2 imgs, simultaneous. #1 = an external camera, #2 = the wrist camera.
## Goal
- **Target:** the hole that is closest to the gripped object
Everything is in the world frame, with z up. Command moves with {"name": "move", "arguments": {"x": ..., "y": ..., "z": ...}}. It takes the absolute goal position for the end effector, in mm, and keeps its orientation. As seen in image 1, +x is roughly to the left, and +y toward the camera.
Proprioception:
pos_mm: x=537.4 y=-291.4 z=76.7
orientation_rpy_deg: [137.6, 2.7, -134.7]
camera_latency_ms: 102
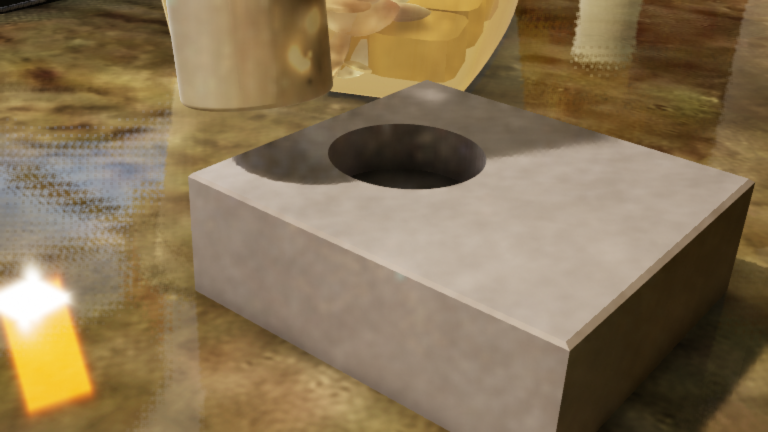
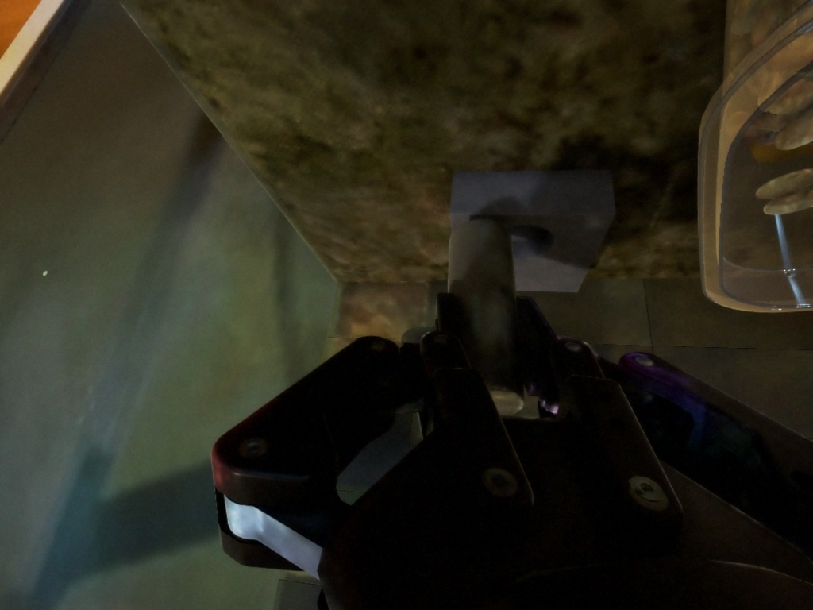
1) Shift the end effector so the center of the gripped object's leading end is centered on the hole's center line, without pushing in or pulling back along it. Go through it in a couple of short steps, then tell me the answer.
Now at x=537.4 y=-291.4 z=76.7
Move by x=-27.5 y=-5.3 z=0.0
x: 537.4 - 27.5 = 509.9
y: -291.4 - 5.3 = -296.7
z: 76.7 + 0.0 = 76.7
=> {"name": "move", "arguments": {"x": 509.9, "y": -296.7, "z": 76.7}}
